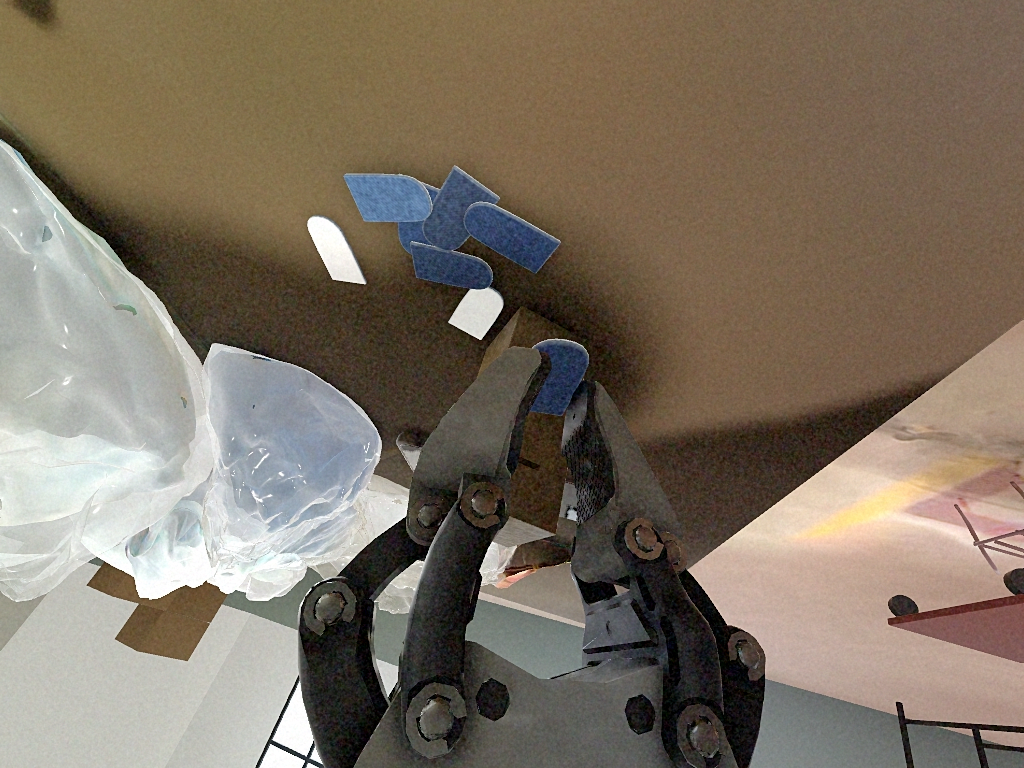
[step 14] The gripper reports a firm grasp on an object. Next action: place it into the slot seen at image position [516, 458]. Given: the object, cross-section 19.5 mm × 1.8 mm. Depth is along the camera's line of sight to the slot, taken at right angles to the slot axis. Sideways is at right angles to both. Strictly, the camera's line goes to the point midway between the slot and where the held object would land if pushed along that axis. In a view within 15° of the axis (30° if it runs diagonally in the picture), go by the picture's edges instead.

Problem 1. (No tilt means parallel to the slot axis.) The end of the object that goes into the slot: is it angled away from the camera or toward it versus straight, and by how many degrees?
Away from the camera, 7°

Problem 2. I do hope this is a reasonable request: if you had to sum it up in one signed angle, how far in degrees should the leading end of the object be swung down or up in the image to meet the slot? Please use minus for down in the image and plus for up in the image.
+14°

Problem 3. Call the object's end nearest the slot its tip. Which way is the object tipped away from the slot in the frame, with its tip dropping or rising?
dropping

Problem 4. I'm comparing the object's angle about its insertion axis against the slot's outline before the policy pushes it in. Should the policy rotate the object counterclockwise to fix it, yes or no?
No.

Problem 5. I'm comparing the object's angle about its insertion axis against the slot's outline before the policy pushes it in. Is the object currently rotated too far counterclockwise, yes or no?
Yes.

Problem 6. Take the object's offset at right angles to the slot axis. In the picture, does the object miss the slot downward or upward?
It misses upward in the picture.

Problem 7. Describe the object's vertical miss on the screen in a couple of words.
Too far up
